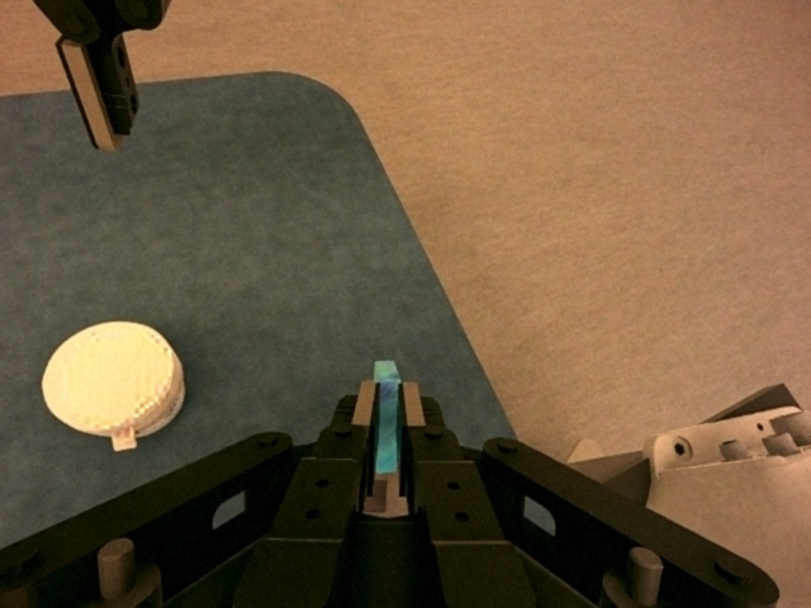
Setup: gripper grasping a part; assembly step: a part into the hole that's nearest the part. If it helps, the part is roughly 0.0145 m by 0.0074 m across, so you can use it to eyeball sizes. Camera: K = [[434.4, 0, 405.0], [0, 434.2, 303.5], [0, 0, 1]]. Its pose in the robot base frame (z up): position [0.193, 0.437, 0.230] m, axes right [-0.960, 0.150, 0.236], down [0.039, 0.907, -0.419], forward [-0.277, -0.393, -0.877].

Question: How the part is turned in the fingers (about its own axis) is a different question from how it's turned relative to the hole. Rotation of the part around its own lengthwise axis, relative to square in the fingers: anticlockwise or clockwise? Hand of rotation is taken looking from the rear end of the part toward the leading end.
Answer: anticlockwise
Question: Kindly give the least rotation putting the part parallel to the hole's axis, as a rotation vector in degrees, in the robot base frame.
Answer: [-1, -1, -1]
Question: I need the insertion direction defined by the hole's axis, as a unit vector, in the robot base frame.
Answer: [0.00, 0.66, -0.75]
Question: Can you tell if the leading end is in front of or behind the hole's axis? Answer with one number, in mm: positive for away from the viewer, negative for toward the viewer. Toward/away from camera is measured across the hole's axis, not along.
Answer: 4.9
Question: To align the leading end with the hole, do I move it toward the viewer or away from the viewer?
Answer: toward
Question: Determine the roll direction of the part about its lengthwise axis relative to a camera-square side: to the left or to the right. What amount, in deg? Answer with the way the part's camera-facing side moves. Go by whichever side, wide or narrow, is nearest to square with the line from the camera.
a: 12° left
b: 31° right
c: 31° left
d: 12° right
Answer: d
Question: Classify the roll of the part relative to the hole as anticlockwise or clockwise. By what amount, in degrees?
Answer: anticlockwise, 10°
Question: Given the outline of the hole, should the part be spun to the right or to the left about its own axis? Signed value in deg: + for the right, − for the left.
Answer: -10
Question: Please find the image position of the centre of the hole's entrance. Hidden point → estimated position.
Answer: [376, 495]
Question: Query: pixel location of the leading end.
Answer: [383, 460]
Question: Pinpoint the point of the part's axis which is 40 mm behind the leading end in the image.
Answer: [387, 375]
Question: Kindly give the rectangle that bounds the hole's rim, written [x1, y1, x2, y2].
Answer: [363, 479, 387, 512]
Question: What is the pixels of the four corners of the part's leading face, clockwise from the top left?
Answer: [371, 448], [389, 446], [396, 472], [377, 474]
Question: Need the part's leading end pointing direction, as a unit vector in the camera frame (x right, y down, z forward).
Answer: [-0.05, 0.92, 0.39]
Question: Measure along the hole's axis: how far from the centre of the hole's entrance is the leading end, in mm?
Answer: 14.1 mm
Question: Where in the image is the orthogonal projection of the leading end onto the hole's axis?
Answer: [378, 468]
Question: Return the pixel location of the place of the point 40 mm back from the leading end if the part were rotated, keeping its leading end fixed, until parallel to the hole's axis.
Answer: [389, 375]
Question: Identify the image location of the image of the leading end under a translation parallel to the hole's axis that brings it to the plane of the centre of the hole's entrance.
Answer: [381, 486]
